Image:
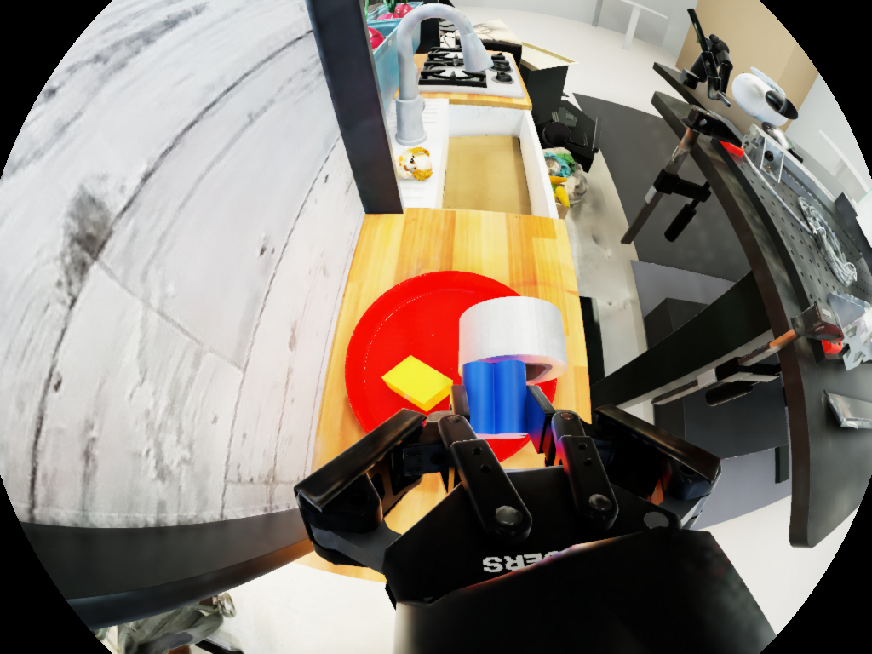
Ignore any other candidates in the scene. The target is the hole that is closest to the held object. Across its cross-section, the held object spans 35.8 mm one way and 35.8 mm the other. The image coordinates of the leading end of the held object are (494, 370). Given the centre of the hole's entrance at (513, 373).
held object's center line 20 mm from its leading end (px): (494, 403)
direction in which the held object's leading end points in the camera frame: [0.04, -0.91, 0.42]
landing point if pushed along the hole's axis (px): (493, 362)

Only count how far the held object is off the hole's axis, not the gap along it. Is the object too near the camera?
Yes

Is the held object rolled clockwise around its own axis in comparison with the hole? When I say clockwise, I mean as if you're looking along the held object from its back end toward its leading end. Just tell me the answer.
no

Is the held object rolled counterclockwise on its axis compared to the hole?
yes

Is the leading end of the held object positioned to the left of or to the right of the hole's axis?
left

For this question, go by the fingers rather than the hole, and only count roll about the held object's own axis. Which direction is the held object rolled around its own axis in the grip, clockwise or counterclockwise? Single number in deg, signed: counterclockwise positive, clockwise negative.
11
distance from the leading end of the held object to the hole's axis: 28.3 mm
